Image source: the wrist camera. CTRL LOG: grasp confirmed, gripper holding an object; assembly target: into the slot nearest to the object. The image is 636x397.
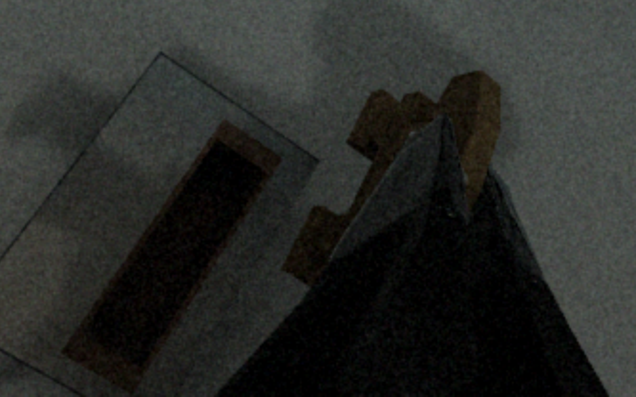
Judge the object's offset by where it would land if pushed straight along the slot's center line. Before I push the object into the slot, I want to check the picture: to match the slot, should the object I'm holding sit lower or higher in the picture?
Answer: lower
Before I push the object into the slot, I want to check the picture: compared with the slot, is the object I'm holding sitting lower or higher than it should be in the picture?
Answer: higher
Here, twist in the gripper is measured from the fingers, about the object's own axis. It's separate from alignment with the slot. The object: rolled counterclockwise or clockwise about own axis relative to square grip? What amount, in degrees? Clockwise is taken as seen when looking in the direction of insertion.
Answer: 1.2 deg clockwise
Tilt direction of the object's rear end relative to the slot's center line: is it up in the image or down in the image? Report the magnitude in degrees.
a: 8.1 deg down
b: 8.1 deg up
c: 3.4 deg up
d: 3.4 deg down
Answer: c
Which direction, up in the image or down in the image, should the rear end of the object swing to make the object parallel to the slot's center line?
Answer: down
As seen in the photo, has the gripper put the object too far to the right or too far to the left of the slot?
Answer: It has put it too far to the right.
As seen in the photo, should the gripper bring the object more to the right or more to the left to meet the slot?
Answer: It should bring it more to the left.
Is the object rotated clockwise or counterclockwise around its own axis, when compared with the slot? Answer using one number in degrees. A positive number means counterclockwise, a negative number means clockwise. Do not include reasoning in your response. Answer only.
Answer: 1.3
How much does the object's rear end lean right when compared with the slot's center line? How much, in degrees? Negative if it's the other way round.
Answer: 10.1
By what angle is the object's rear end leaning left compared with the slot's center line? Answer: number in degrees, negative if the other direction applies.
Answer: -10.1
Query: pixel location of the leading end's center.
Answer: x=347, y=185
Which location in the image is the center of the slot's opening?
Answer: x=180, y=247
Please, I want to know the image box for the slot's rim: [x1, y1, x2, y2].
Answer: [81, 139, 266, 368]
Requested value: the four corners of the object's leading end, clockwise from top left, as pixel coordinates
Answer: x=371, y=90, x=404, y=115, x=320, y=293, x=280, y=268
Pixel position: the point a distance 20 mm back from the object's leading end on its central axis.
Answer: x=394, y=184
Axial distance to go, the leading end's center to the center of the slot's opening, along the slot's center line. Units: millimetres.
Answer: Hard to tell when looking along the axis: probably 14 to 31 mm. A side view would settle it.
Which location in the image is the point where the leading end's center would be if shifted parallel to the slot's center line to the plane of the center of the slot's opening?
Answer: x=325, y=180
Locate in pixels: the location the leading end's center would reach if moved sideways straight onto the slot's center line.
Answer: x=187, y=261
